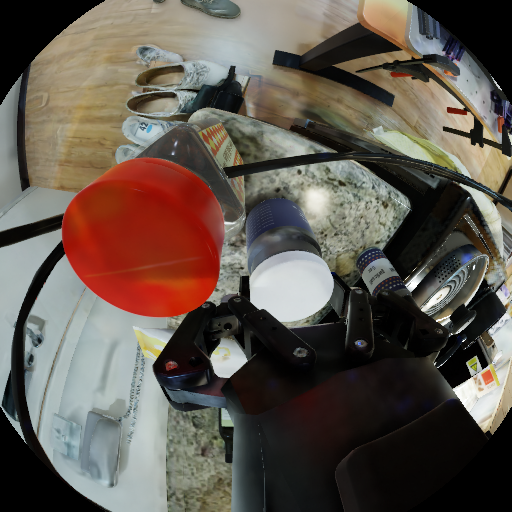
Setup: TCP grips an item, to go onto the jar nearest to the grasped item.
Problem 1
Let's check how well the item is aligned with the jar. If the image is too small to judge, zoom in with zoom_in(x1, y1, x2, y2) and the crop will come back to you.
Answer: zoom_in(210, 210, 360, 360)
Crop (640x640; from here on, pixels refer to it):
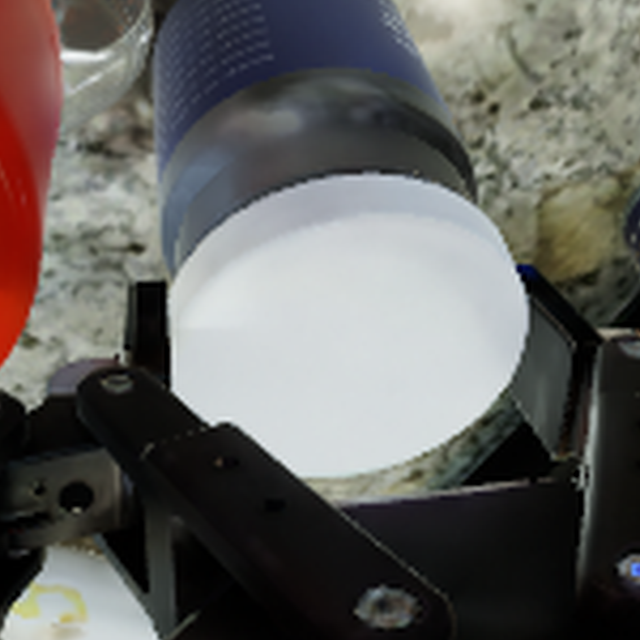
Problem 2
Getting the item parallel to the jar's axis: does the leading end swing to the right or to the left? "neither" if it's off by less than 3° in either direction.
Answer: neither
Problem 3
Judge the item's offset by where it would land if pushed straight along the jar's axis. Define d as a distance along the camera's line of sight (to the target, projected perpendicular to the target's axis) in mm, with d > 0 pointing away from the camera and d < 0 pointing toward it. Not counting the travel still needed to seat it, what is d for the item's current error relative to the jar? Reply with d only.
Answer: 3.6
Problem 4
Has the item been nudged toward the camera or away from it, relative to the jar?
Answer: Away from it
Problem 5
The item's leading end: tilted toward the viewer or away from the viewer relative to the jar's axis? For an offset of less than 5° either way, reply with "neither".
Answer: away
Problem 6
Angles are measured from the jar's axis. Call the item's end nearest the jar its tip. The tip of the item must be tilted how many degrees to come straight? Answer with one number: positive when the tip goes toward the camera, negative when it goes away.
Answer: +7°
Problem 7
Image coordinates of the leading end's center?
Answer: [342, 322]
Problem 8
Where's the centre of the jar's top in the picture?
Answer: [335, 288]
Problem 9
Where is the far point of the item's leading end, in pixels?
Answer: [368, 431]
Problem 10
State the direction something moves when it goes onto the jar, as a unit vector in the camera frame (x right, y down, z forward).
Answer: [-0.07, -0.65, 0.76]
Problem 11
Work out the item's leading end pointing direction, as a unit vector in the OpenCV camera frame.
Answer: [-0.03, -0.57, 0.82]
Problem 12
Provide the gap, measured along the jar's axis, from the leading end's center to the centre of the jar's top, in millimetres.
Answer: 5.4
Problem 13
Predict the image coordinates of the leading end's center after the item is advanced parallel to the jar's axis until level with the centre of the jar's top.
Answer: [336, 301]
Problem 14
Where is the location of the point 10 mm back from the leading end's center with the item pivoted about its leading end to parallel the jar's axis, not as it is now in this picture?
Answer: [352, 365]
